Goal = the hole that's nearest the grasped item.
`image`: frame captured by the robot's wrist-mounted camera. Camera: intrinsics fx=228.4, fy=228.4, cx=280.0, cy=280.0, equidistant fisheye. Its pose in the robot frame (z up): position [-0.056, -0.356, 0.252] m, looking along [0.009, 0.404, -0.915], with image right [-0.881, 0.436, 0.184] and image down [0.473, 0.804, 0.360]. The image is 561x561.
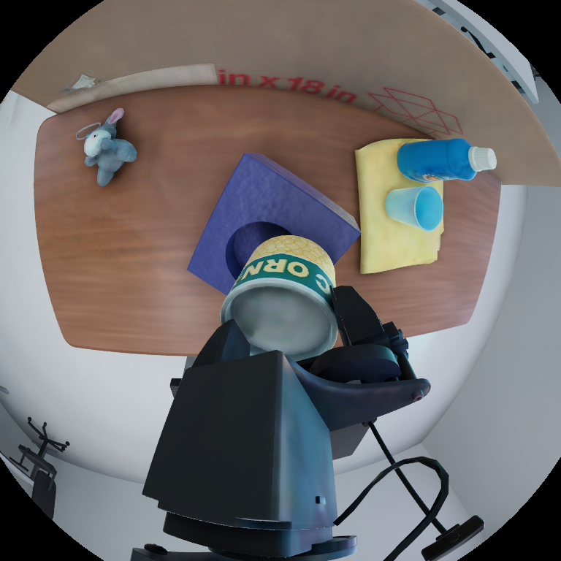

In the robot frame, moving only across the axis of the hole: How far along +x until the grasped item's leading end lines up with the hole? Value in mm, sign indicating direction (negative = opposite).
+19.3

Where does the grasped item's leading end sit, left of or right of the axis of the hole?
Right

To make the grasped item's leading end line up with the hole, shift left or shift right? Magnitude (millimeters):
Left, 23.5 mm

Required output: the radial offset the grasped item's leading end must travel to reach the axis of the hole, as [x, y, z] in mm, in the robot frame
[19.3, -12.4, -8.0]
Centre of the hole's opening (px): (263, 261)
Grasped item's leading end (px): (290, 275)
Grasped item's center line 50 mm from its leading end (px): (279, 322)
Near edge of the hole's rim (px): (276, 224)
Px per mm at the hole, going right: 1.2
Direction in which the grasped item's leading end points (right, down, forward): [0.16, -0.54, 0.83]
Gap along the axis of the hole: 16.4 mm
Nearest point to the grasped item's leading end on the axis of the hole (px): (258, 270)
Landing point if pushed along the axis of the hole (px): (293, 265)
